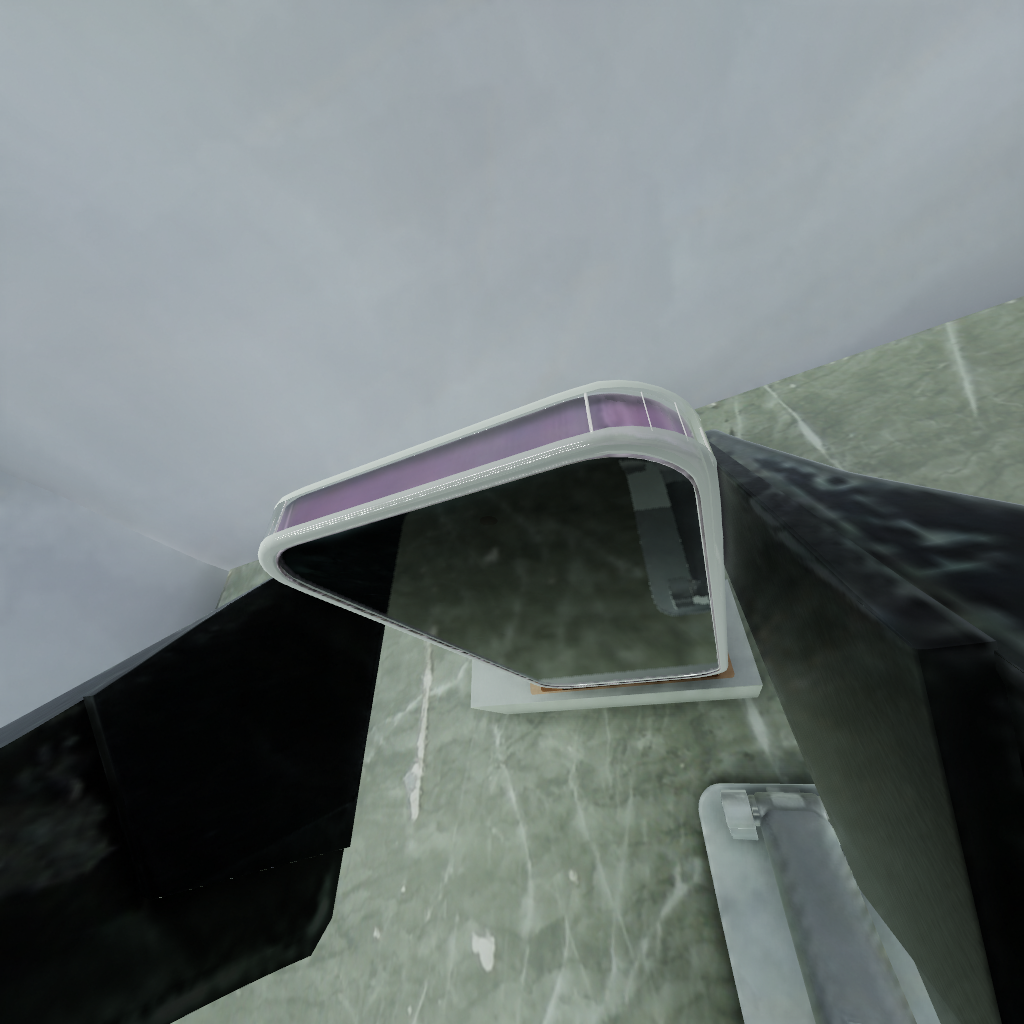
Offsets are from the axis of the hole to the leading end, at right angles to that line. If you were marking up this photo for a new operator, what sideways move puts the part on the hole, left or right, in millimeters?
Left, 3.8 mm
